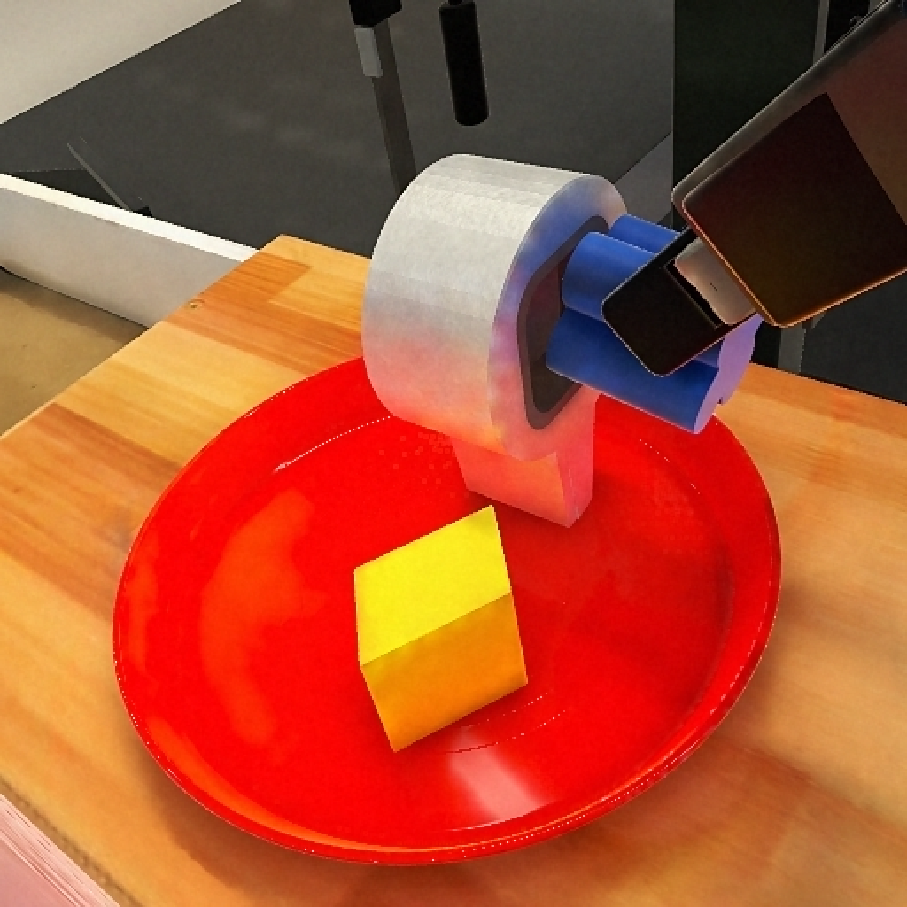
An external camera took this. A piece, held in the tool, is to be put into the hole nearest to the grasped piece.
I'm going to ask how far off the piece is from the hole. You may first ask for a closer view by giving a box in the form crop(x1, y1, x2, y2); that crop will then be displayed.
crop(380, 0, 860, 480)
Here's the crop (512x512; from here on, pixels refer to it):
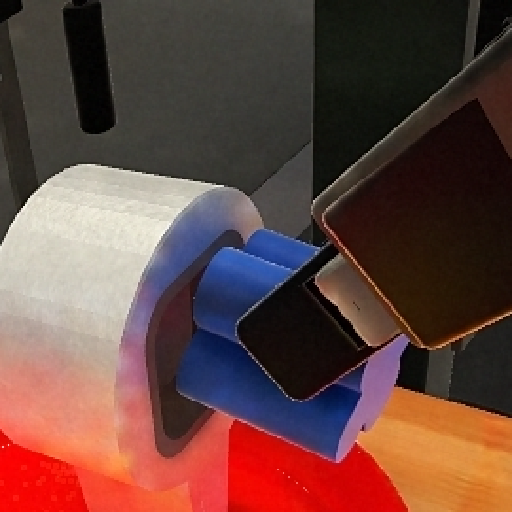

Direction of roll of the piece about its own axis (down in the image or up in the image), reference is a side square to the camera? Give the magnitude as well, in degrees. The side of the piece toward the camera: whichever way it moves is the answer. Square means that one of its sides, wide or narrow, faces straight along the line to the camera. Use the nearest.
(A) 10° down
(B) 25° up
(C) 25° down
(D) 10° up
C

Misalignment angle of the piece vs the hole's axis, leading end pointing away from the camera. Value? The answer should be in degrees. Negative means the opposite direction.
-5

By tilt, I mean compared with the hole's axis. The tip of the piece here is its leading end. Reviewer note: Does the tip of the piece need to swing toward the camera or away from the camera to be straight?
The tip needs to swing 5° away from the camera.

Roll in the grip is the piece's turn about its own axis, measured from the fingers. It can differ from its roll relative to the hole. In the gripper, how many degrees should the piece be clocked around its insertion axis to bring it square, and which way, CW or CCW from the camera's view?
8° CCW

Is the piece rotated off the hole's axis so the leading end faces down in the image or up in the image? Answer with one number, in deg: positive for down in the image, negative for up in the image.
-8

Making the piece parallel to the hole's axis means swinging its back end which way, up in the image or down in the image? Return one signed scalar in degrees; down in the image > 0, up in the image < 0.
-8

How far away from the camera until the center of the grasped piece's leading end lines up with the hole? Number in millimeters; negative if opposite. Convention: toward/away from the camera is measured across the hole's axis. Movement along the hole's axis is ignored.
3.7

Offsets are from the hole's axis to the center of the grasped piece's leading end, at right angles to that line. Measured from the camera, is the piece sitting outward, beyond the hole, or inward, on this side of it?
Inward

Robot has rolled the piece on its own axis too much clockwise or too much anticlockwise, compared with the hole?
clockwise

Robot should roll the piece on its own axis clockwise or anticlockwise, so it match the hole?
anticlockwise
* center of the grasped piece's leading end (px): [222, 311]
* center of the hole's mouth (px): [201, 346]
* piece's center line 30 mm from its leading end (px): [343, 359]
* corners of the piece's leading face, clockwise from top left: [203, 258], [274, 220], [238, 355], [169, 405]
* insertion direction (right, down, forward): [-0.82, -0.29, 0.50]
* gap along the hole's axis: 4.7 mm
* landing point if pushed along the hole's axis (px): [204, 307]
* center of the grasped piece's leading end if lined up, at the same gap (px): [219, 350]
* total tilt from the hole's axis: 9°
